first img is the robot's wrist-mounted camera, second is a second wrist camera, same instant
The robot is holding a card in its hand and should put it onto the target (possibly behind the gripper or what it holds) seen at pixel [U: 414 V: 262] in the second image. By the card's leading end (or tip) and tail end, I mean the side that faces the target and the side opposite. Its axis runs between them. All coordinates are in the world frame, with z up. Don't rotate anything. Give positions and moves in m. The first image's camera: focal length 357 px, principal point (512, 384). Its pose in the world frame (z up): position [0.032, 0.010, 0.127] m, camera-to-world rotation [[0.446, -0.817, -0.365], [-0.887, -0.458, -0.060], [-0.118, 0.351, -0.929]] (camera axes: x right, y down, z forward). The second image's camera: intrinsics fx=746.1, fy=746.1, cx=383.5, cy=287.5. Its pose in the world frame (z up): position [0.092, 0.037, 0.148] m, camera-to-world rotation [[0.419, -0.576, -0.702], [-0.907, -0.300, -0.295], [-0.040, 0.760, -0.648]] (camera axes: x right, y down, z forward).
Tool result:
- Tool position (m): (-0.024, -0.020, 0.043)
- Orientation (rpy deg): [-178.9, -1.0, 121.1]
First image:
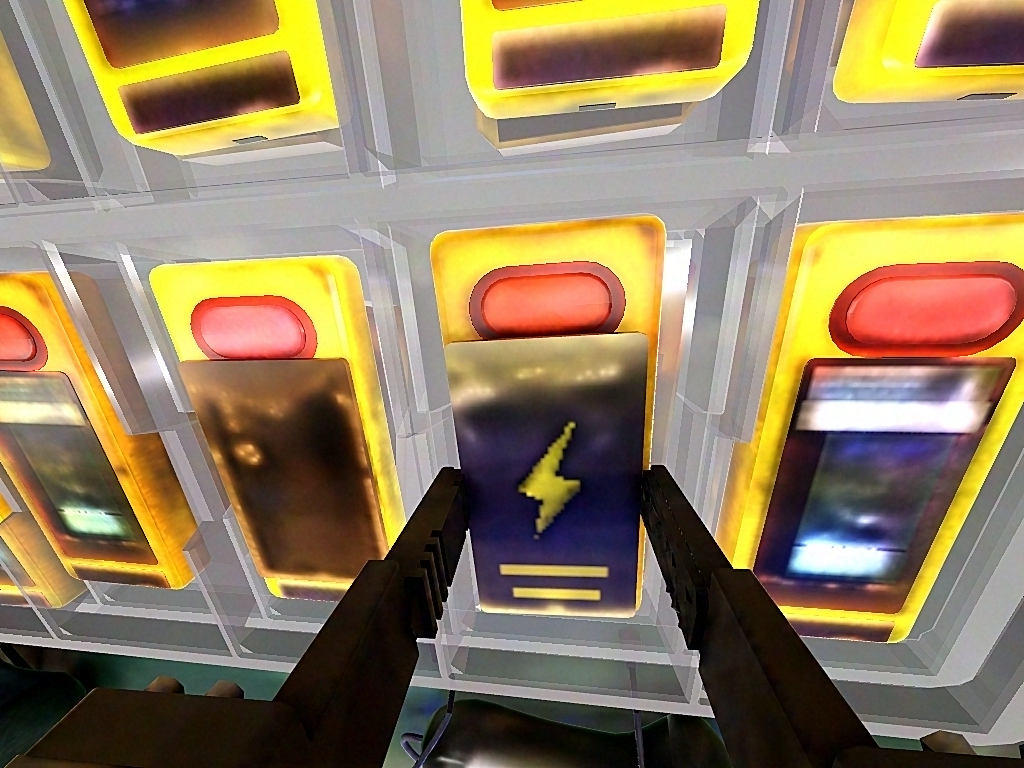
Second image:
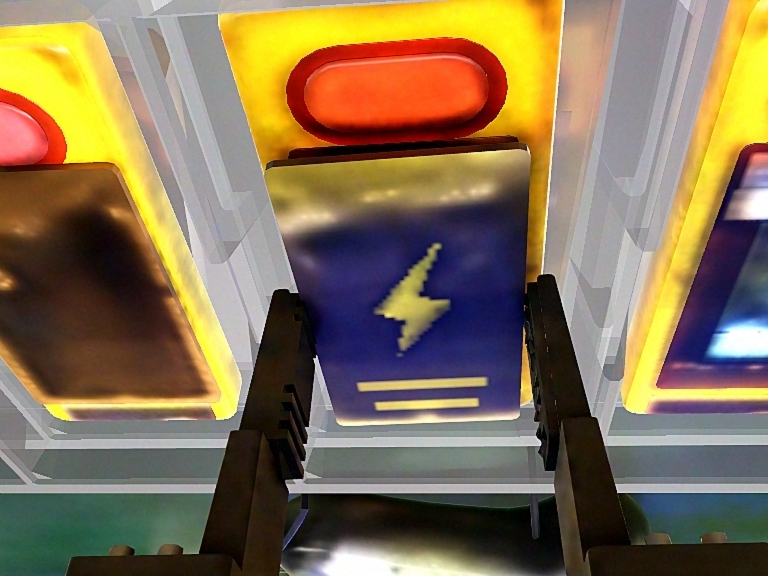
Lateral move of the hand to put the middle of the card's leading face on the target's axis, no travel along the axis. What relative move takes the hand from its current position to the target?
(0.004, 0.002, 0.000)

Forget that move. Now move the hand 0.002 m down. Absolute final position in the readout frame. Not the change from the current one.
(-0.024, -0.020, 0.041)

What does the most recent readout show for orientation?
[-178.9, -1.0, 121.1]
